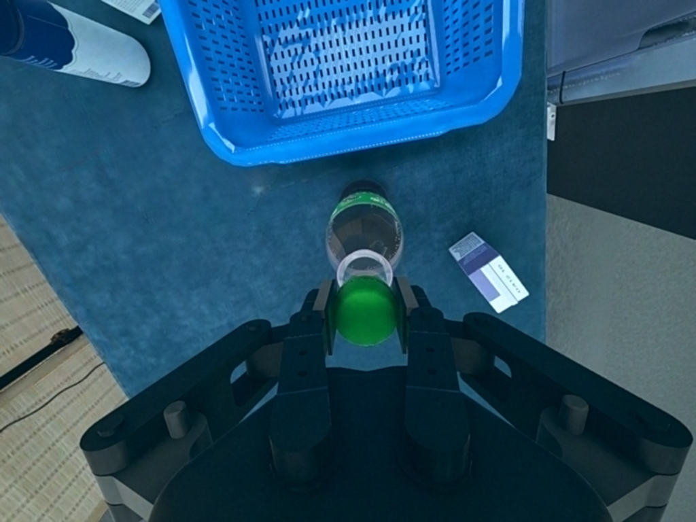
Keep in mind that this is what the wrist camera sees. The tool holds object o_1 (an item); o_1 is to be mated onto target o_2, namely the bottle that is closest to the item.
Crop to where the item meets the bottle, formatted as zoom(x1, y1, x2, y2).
zoom(330, 240, 430, 340)
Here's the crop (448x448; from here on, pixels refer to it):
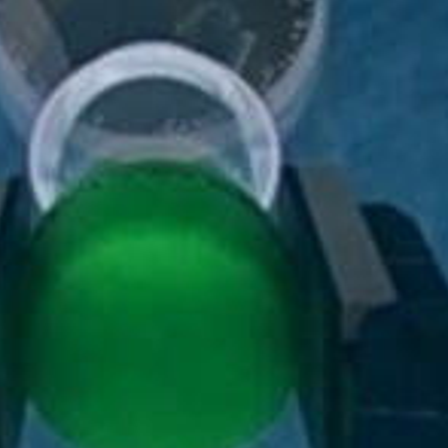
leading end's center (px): [155, 283]
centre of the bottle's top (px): [154, 224]
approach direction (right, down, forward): [0.05, -0.39, 0.92]
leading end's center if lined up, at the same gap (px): [155, 270]
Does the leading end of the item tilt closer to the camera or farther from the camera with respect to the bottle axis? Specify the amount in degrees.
farther, 4 deg
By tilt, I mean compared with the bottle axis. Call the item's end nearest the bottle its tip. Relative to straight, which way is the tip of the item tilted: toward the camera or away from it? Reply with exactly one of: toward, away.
away
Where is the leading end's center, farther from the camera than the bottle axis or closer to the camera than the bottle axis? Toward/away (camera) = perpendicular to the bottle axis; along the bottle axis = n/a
farther
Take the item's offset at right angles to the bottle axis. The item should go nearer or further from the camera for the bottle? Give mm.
Nearer, 2 mm.
